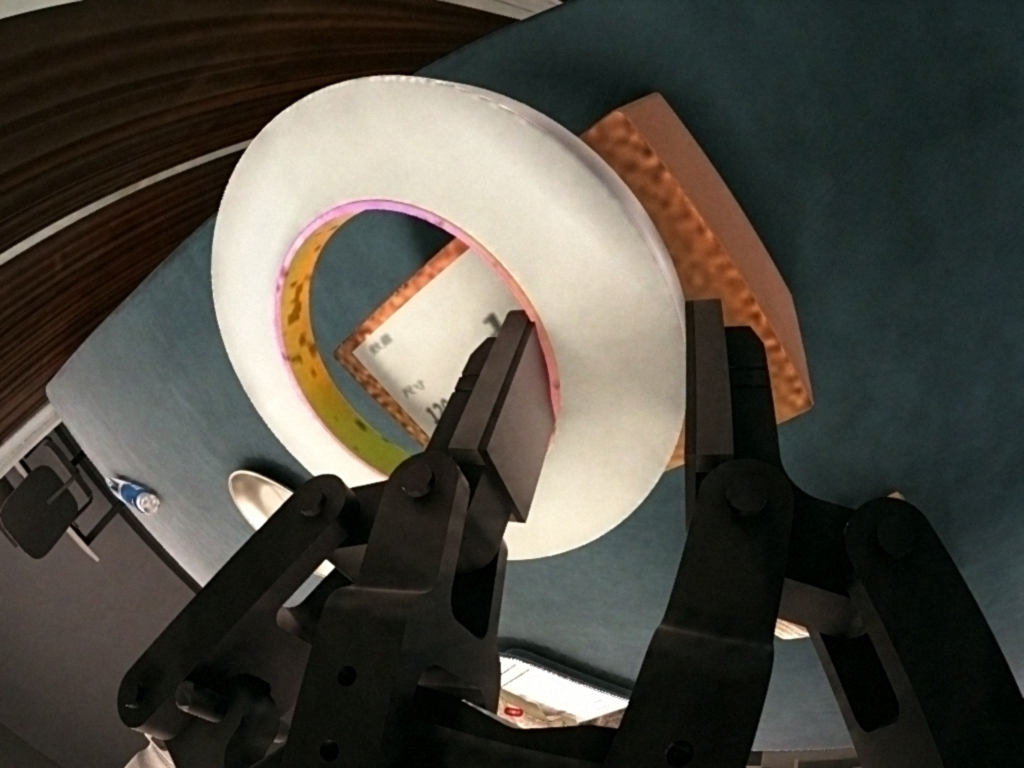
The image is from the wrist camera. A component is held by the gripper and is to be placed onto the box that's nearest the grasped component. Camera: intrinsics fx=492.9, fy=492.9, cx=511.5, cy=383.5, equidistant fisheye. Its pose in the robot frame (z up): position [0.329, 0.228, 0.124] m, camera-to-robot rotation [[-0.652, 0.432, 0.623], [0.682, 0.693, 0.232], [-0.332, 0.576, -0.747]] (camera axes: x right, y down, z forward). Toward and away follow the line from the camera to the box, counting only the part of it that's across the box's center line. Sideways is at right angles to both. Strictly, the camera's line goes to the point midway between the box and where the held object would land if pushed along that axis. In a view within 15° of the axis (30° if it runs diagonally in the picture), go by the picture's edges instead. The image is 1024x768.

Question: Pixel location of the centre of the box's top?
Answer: [543, 380]
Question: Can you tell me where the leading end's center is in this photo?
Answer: [428, 352]
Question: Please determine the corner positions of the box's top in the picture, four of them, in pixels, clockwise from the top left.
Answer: [329, 356], [610, 96], [820, 413], [506, 529]
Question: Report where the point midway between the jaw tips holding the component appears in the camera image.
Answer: [617, 361]
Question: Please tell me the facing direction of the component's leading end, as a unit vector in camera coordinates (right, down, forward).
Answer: [0.31, -0.52, 0.79]
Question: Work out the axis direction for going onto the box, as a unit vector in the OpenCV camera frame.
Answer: [0.33, -0.58, 0.75]
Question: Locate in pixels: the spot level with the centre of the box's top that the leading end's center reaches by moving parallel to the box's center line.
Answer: [448, 329]
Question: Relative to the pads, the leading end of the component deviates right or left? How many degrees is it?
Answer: left, 1°
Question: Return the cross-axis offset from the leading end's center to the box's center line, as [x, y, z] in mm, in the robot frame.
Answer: [-10.7, 26.1, 0.0]
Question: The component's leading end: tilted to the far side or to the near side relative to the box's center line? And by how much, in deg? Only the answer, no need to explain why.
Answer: far side, 4°
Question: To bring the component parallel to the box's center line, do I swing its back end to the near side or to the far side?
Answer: far side
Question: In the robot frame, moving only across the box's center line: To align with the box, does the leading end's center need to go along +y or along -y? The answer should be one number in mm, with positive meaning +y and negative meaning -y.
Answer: 26
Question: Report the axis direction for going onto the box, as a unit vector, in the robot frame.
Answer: [0.00, 0.00, -1.00]
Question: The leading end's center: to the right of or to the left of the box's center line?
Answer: left
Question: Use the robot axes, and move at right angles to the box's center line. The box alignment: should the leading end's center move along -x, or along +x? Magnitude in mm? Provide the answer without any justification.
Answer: -x, 11 mm
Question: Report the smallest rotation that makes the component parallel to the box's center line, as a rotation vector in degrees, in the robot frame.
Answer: [-2, 4, 0]
